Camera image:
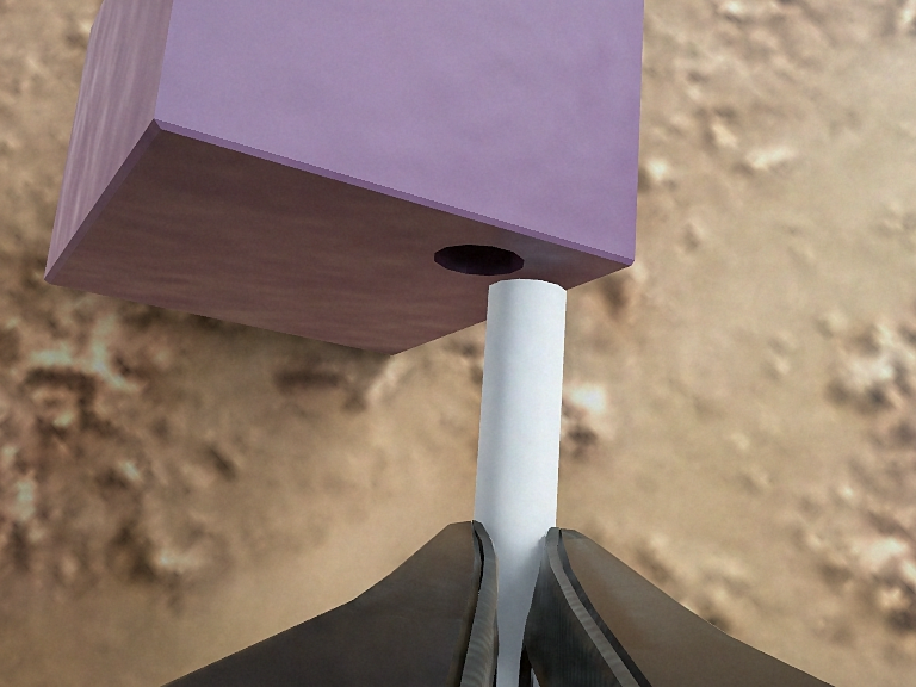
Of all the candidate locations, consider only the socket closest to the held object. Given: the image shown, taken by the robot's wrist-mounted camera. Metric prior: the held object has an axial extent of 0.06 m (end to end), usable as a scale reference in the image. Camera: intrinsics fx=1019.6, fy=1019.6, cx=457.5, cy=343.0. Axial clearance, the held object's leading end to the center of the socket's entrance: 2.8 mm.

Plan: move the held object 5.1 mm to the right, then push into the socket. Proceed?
Not yet. That move goes the wrong way. Move the held object 5.1 mm to the left. Then slide it straight in.
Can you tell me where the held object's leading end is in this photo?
[527, 291]
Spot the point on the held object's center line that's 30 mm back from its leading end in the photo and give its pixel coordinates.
[510, 596]
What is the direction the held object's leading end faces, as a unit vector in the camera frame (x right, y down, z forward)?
[0.07, -0.97, 0.25]
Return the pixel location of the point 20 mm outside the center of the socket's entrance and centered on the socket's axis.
[463, 456]
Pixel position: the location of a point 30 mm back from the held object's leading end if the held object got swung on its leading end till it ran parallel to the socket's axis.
[507, 596]
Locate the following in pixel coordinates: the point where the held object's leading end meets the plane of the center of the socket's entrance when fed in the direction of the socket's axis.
[528, 265]
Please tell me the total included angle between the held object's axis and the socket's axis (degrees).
0°
